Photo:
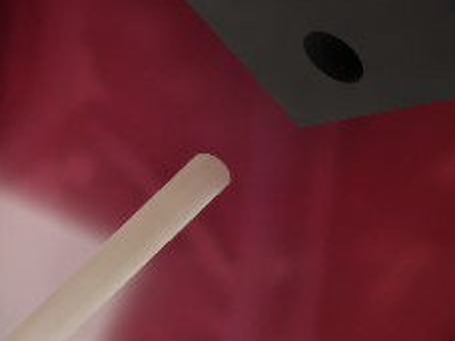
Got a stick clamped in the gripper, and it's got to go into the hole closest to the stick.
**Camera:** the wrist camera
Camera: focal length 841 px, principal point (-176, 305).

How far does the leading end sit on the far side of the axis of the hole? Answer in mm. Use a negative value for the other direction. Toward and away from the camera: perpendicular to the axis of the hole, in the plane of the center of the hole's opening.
0
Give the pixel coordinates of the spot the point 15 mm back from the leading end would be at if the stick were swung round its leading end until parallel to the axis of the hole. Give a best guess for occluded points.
(102, 271)
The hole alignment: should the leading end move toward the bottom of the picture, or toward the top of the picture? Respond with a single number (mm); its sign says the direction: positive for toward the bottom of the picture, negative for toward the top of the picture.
0
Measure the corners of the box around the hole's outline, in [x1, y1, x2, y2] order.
[303, 31, 363, 83]
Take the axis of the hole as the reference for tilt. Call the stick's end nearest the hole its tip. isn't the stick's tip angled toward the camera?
no
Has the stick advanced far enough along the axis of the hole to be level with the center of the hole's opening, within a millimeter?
no
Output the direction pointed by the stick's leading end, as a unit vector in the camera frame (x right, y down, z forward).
[0.73, -0.68, 0.05]
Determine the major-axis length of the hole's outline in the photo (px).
70
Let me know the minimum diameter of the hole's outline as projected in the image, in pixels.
37
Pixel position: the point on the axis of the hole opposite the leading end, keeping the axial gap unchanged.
(215, 165)
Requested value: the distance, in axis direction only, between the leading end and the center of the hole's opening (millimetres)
15
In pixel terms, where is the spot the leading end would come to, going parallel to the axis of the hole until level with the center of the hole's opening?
(331, 58)
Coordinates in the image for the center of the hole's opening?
(332, 57)
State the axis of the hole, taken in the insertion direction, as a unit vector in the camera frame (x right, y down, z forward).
[0.72, -0.69, -0.08]
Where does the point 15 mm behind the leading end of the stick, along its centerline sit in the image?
(108, 269)
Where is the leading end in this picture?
(215, 166)
